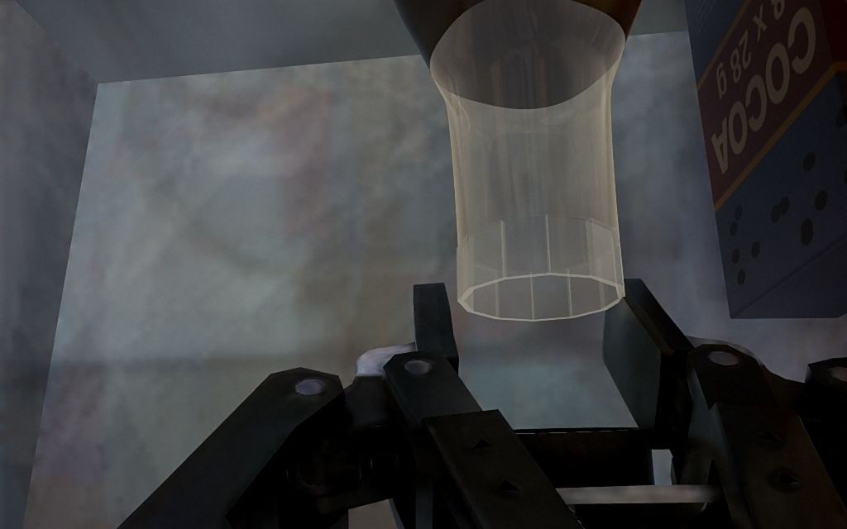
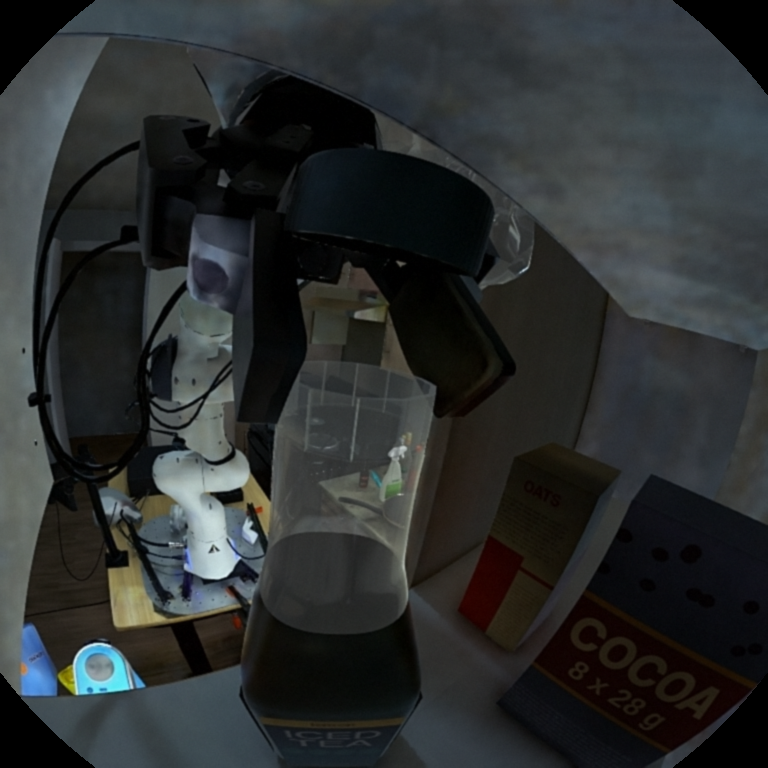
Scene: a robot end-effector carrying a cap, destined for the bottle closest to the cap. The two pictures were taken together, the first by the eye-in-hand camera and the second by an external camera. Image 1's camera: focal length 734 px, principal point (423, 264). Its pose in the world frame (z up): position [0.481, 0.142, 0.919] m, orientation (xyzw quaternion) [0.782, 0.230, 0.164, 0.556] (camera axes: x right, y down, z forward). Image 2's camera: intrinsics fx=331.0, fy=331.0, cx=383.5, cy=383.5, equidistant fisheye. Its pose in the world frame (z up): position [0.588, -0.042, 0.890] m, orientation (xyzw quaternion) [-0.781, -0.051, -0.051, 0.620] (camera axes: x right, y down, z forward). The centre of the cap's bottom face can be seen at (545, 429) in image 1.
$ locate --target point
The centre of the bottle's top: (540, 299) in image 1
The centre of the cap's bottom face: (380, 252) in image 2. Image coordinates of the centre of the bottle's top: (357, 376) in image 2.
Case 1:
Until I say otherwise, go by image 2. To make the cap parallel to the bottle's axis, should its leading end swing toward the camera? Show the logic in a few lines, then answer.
If it were straight, the cap would be seen about 99° from end-on
It's seen about 93° from end-on
Its back end leans 99 - 93 = 6° toward the camera, so its leading end points away from the camera
=> Yes
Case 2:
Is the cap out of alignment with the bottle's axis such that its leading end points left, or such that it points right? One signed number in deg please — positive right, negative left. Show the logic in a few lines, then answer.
Leading end at (380, 252)
10 mm back along its center line: (391, 207)
If it were straight, that would be at (386, 208)
The difference has a component of 4.3 px right
At about 4.83 px/mm, that's 4.3 / 4.83 = 0.9 mm
Its back end leans asin(0.9 / 10) = 5° that way, so its leading end points left
=> -5
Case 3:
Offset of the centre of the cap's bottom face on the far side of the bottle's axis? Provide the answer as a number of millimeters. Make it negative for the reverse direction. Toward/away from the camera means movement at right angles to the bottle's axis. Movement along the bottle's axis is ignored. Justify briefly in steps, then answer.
Image 2: leading end at (380, 252), bottle at (357, 376)
Image 1: leading end at (545, 429), bottle at (540, 299)
Let g be the gap along the axis, d the offset away from image 2's camera, and s the offset to the right in image 2
s ≈ 1.0 mm
In image 2 it looks 25.9 mm out along the axis: 0.98 g + 0.21 d = 25.9
In image 1 it looks -0.5 mm across the axis (right is positive): 0.63 d + 0.78 s = -0.5
Solving: g = 26.9 mm, d = -2.0 mm
=> -2.0
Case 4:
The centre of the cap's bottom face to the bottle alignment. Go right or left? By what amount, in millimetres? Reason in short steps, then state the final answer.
Leading end at (380, 252), bottle at (357, 376)
Gap along the axis ≈ 26.9 mm
Pushed straight on, it lands at (362, 378)
Its miss has a component of 4.8 px right
Scale that way ≈ 4.61 px/mm
Offset = 4.8 / 4.61 = 1.0 mm
=> 1.0 mm left
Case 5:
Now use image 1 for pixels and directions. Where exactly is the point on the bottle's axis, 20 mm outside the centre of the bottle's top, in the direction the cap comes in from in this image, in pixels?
(545, 393)
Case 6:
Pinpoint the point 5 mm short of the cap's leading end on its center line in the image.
(546, 454)
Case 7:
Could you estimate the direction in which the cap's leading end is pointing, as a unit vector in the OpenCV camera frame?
[-0.03, -0.98, 0.20]
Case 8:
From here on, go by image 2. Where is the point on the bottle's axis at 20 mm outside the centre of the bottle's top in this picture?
(370, 285)
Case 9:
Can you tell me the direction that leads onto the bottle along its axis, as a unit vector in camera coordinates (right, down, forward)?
[-0.14, 0.96, 0.23]
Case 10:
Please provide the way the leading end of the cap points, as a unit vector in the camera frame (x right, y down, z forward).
[-0.23, 0.92, 0.32]
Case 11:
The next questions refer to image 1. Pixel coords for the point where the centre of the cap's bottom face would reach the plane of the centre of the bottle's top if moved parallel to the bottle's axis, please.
(538, 302)
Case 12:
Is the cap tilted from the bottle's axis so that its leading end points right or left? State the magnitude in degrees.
0 deg
